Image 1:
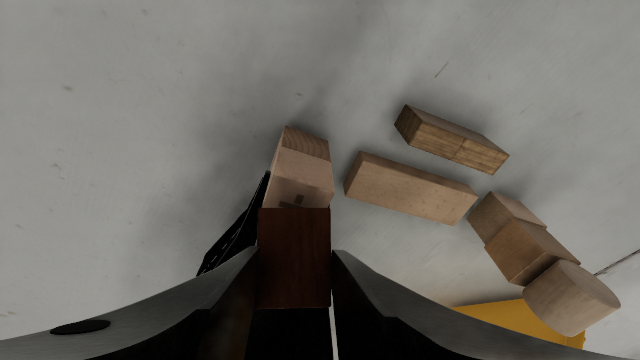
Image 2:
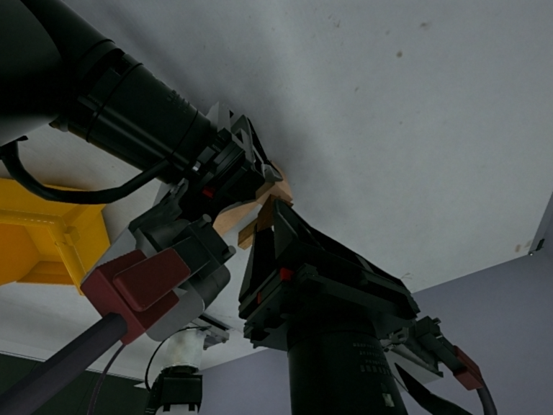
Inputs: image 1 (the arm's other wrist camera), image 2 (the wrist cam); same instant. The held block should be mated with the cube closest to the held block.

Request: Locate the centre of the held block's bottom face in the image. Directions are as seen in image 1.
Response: (294, 230)
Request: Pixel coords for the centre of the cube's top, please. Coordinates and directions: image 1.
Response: (295, 208)
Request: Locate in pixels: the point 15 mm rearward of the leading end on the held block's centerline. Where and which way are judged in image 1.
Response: (294, 258)
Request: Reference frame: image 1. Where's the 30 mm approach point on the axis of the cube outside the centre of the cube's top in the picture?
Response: (292, 256)
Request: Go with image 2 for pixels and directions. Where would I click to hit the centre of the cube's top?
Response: (274, 200)
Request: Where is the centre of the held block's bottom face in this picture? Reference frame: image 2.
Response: (275, 208)
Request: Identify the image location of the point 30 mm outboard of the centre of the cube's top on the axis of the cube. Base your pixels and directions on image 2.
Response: (277, 218)
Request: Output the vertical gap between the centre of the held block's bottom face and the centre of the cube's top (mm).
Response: 14.8
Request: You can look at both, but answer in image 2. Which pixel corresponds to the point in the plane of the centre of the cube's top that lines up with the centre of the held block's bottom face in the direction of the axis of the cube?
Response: (274, 200)
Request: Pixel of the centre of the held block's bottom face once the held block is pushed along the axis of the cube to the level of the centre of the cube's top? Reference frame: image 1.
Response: (296, 209)
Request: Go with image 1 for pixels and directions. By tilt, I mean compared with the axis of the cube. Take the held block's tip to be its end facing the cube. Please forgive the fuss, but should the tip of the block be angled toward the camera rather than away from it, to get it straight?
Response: No
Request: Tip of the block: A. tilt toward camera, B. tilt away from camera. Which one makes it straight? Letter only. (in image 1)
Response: B
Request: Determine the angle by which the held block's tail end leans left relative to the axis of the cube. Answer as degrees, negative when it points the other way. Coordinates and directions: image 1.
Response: -1
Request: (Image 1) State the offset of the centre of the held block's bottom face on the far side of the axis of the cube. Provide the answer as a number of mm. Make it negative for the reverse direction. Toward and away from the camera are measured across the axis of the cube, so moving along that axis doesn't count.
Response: 0.7
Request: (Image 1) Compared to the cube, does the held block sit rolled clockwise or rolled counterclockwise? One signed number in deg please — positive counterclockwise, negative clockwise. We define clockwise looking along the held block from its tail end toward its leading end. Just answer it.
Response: 18
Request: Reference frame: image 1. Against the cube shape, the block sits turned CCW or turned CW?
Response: CCW
